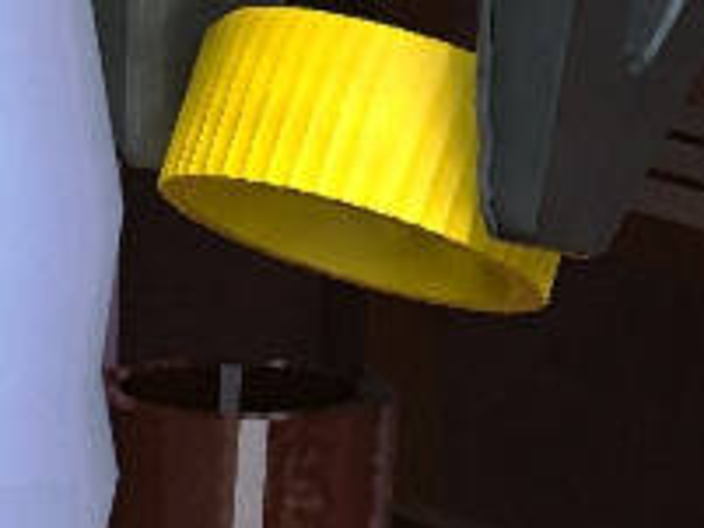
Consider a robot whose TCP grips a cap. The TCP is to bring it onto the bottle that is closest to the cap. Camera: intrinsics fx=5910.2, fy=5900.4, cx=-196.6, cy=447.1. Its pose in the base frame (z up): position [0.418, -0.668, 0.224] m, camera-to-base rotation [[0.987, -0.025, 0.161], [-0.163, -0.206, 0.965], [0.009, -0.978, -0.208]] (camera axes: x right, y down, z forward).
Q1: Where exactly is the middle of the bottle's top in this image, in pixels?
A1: (238, 388)
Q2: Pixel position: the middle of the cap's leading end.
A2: (351, 244)
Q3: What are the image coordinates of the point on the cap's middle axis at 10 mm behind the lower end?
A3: (389, 122)
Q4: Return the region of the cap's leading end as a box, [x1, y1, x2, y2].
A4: [157, 173, 546, 313]
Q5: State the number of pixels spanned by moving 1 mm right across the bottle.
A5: 12.7
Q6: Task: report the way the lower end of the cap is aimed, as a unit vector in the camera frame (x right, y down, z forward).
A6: [-0.30, 0.94, -0.13]
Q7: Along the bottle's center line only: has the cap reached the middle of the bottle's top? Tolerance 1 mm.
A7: No
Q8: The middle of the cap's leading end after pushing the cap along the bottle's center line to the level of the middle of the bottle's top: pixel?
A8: (346, 415)
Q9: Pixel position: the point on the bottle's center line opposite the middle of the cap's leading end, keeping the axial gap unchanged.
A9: (242, 220)
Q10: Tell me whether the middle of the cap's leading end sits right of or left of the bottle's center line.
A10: Right
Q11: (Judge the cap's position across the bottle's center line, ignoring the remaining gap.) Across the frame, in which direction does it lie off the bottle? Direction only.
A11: right
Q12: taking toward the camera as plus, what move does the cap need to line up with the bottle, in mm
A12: -10 mm
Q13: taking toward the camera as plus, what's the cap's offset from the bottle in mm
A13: +10 mm
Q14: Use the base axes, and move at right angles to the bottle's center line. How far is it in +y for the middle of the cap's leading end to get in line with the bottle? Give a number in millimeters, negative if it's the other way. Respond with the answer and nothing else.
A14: 11
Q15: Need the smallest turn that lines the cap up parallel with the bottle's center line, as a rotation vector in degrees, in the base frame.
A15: [16, -20, 0]
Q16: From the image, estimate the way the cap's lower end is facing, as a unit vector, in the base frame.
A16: [-0.34, -0.27, -0.90]
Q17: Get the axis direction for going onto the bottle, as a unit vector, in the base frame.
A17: [0.00, 0.00, -1.00]
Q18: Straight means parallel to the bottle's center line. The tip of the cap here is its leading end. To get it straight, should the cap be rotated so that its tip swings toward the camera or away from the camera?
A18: Away from the camera
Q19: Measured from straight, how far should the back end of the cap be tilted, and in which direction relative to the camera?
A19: 21°, toward the camera
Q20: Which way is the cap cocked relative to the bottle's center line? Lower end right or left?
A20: Left
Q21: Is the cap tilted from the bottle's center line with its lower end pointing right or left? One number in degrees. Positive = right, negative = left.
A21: -15
